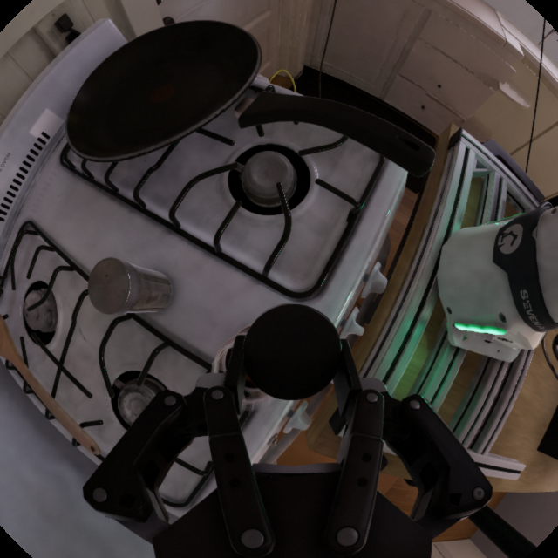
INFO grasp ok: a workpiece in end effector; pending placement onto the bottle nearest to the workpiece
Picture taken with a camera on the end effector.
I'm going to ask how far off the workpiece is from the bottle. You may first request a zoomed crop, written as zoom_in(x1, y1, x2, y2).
zoom_in(140, 150, 440, 450)
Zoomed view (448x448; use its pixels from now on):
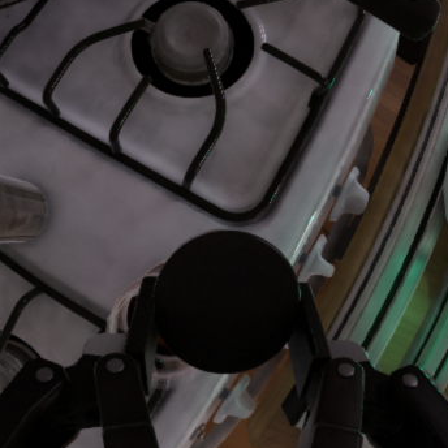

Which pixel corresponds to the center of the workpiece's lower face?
(223, 295)

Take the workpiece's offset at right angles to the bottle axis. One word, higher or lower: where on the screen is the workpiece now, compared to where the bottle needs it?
higher

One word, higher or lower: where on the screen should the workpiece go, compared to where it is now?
lower

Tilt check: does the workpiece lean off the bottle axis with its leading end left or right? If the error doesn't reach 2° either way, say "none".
none

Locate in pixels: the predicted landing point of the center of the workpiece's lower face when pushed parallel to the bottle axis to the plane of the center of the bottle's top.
(222, 292)

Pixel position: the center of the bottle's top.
(158, 340)

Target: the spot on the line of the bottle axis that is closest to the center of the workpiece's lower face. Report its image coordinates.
(157, 344)

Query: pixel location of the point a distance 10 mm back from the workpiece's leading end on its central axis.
(226, 300)

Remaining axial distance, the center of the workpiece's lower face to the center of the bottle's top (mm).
6 mm
